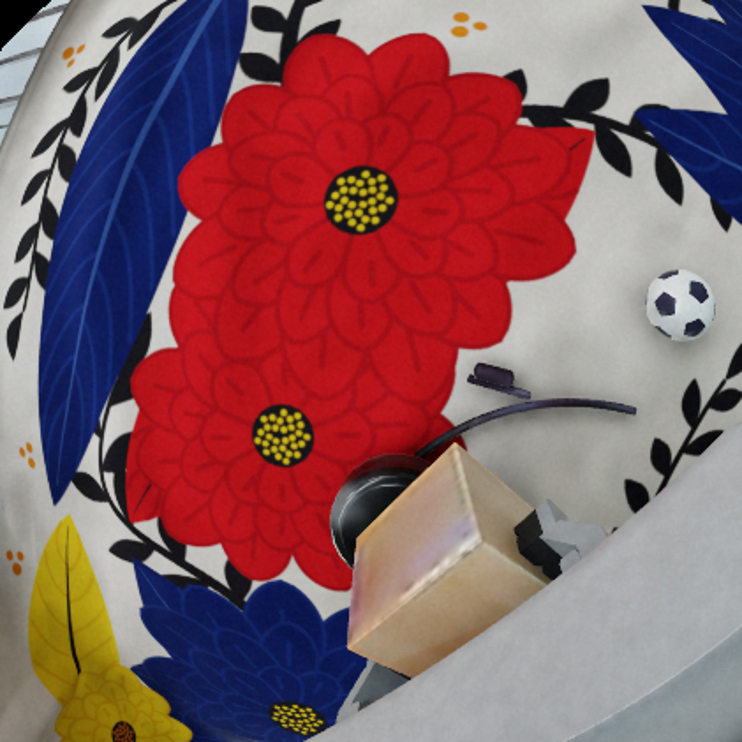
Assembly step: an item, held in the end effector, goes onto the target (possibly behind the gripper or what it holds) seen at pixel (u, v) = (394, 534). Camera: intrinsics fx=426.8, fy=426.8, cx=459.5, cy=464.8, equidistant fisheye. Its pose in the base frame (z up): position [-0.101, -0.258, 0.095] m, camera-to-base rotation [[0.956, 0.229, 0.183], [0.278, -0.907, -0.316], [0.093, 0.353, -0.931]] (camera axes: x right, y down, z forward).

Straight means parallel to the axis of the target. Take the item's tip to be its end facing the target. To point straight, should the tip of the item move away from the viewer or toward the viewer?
away

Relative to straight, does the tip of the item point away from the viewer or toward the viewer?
toward

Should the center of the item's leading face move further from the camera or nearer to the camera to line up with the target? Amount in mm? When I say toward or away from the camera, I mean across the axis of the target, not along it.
further, 7.3 mm

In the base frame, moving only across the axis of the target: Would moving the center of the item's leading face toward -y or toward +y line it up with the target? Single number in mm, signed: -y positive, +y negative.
14.3

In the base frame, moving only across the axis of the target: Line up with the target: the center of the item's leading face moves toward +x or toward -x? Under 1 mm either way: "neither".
-x

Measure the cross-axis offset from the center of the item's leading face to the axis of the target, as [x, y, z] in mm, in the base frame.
[-23.4, -14.3, 0.0]

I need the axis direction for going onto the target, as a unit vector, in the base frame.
[0.00, 0.00, -1.00]

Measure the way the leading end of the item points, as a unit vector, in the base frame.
[-0.07, 0.13, -0.99]
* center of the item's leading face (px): (455, 531)
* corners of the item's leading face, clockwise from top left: (356, 537), (455, 441), (550, 523), (456, 599)
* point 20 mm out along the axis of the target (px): (392, 558)
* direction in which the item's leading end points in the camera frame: [-0.13, -0.48, 0.87]
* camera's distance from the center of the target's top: 19.3 cm
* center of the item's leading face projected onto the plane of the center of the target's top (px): (453, 518)
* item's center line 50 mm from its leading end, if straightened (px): (468, 607)
